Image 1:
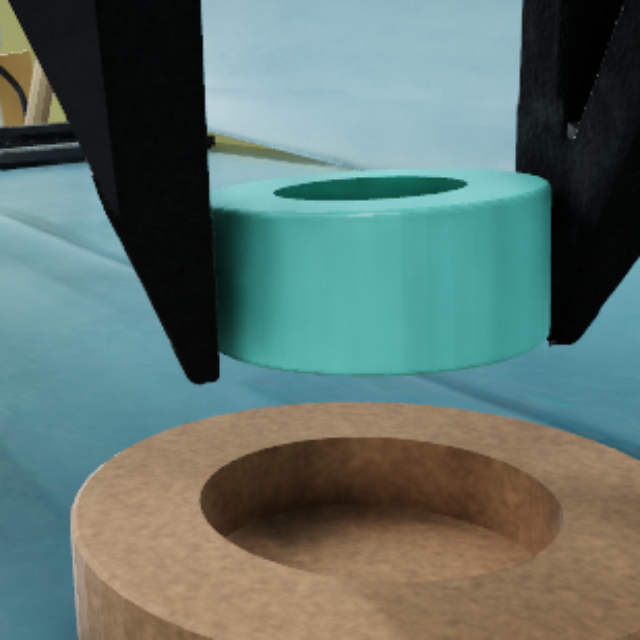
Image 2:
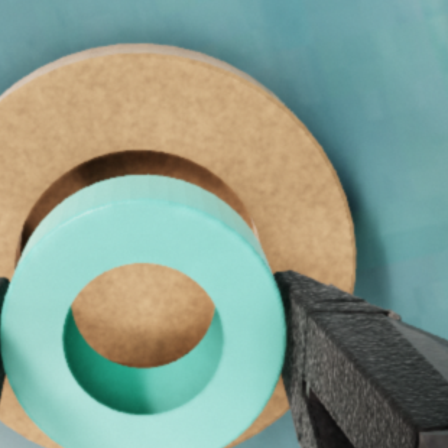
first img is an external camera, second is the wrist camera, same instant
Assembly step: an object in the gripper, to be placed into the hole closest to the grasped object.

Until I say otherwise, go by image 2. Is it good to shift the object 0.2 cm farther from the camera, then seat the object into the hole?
Yes. It's already straight, so go ahead.
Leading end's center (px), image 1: (371, 331)
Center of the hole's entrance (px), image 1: (374, 498)
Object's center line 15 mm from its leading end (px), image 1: (369, 218)
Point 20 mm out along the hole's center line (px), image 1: (374, 355)
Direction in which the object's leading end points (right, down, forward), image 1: [0.08, 0.97, 0.21]
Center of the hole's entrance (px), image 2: (138, 271)
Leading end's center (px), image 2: (143, 300)
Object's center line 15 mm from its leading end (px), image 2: (143, 331)
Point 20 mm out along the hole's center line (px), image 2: (140, 308)
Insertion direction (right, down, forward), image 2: [0.00, -0.25, 0.97]
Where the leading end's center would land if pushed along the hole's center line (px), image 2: (141, 259)
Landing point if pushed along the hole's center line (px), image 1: (371, 491)

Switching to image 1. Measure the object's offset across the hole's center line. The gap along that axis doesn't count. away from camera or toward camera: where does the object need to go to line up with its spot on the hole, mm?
toward camera, 2 mm
